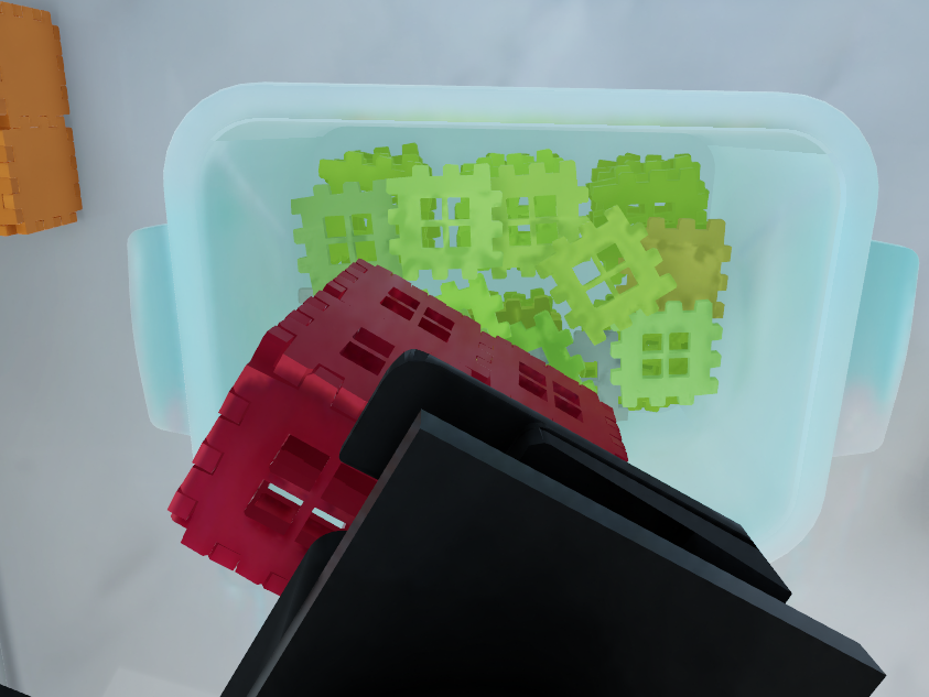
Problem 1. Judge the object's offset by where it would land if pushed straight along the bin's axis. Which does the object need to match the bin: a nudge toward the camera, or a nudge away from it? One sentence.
It needs a nudge toward the camera.
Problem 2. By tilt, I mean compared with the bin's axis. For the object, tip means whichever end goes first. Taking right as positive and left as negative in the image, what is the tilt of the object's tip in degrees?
2°
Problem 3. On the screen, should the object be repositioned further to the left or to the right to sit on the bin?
It should be repositioned further to the right.
